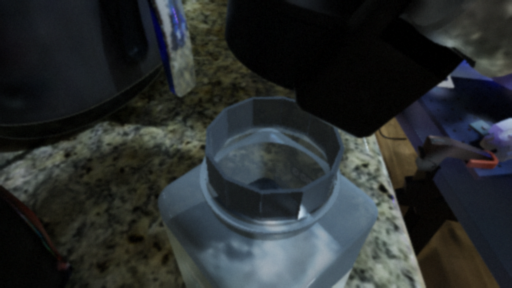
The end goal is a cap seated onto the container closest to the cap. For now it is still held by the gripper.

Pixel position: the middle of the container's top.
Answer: (273, 138)
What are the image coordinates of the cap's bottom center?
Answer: (319, 42)
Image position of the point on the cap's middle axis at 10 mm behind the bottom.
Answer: (328, 9)
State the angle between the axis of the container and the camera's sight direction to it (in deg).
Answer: 45.9°
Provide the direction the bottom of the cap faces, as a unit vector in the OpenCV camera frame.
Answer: [-0.12, 0.69, 0.71]
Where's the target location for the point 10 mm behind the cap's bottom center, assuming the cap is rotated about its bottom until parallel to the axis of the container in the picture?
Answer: (324, 9)
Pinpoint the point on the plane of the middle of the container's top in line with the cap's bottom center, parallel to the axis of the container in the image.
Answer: (305, 128)
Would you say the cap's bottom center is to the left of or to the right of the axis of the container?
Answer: Right
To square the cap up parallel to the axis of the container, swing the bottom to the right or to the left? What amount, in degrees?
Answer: Right, 6.1°
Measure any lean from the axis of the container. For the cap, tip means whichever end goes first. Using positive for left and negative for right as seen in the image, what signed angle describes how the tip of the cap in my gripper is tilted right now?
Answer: 6.1°
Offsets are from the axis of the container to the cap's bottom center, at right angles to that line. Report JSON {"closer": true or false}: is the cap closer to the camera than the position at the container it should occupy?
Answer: {"closer": false}
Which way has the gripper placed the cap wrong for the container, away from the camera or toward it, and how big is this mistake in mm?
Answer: Away from the camera, 7.2 mm.
